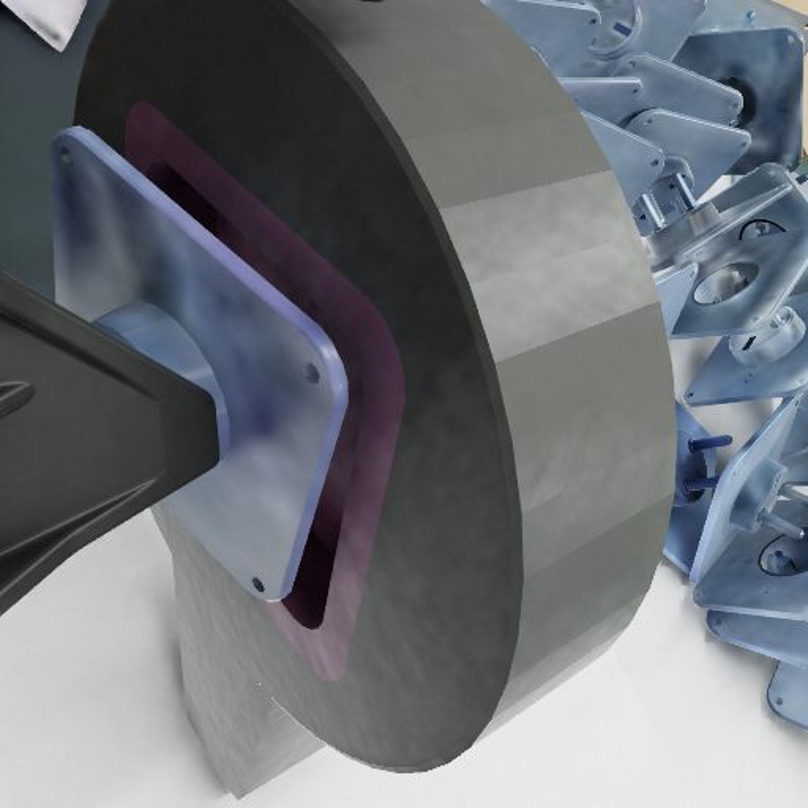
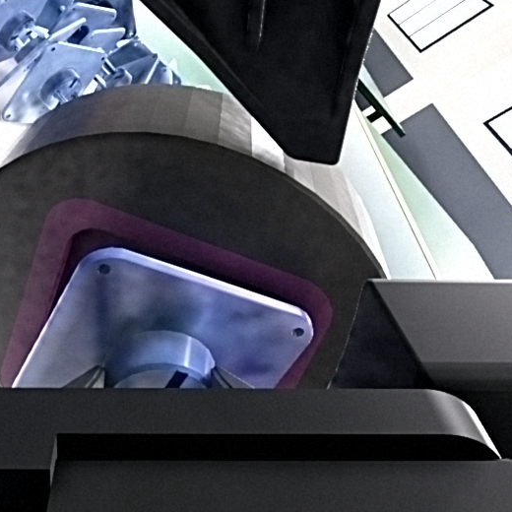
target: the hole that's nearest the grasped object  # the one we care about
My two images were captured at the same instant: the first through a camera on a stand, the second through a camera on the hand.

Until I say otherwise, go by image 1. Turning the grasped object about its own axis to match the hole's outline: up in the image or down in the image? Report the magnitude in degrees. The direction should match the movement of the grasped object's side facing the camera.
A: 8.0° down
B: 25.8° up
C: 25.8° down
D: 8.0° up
D
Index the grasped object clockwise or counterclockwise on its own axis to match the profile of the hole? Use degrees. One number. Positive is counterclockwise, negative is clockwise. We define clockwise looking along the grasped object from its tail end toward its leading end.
8.0
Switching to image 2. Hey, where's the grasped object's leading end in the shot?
[158, 358]
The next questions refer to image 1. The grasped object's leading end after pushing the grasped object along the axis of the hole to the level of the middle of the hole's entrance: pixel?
[236, 362]
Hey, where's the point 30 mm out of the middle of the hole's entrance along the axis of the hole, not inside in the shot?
[67, 455]
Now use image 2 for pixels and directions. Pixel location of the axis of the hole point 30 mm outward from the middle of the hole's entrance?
[132, 461]
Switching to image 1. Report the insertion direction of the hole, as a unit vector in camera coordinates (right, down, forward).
[0.77, -0.30, 0.56]
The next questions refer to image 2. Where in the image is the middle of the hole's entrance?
[153, 348]
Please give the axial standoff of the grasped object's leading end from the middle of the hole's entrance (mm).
9.8 mm
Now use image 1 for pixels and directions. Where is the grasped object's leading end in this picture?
[184, 378]
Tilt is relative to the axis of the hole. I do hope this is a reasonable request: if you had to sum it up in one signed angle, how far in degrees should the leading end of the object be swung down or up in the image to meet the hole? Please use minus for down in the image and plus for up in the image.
-9.2°
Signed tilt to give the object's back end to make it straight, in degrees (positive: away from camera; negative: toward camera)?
+6.2°
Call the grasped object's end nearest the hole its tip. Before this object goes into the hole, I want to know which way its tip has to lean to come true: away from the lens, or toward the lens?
Toward the lens
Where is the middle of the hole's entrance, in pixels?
[232, 400]
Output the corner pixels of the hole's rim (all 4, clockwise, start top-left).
[143, 140], [372, 357], [317, 649], [148, 427]
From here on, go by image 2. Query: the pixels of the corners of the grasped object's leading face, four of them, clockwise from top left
[93, 235], [323, 313], [210, 455], [3, 400]
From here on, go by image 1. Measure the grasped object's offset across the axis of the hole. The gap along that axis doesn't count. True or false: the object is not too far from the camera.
True
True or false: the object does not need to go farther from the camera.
False
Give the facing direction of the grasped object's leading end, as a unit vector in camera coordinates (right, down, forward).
[0.65, -0.43, 0.62]
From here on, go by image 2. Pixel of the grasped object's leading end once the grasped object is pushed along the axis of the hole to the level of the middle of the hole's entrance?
[163, 327]
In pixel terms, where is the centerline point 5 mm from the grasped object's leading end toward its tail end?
[158, 377]
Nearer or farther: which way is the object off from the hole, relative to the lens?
Nearer
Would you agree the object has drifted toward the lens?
Yes
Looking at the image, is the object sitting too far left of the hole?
No
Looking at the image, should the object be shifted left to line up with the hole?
Yes
